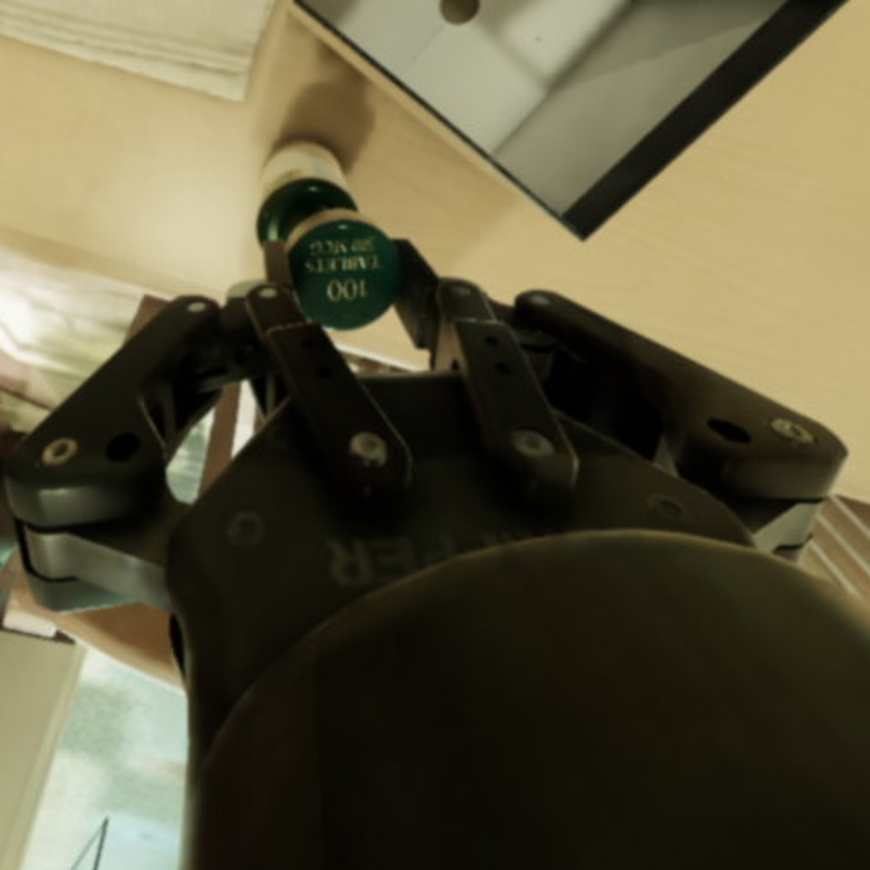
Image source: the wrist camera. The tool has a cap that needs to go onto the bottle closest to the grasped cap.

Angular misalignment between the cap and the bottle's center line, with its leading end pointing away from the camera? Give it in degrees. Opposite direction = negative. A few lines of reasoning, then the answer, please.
If it were straight, the cap would be seen about 29° from end-on
It's seen about 24° from end-on
Its tail end leans 29 - 24 = 5° closer to the camera, so its leading end points farther from the camera
So: +5
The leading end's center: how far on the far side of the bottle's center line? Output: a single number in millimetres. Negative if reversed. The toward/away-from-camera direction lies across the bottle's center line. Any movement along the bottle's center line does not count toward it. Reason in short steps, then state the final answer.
Leading end at x=336, y=261, bottle at x=312, y=252
Gap along the axis ≈ 32.2 mm
Pushed straight on, it lands at x=327, y=224
Its miss has a component of 23.9 px closer to the camera
Scale that way ≈ 2.12 px/mm
Offset = 23.9 / 2.12 = 11.3 mm
So: -11.3
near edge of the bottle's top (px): x=305, y=219
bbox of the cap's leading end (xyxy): [282, 208, 391, 310]
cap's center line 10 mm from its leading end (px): x=341, y=272
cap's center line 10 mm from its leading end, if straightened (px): x=340, y=275
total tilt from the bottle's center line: 6°
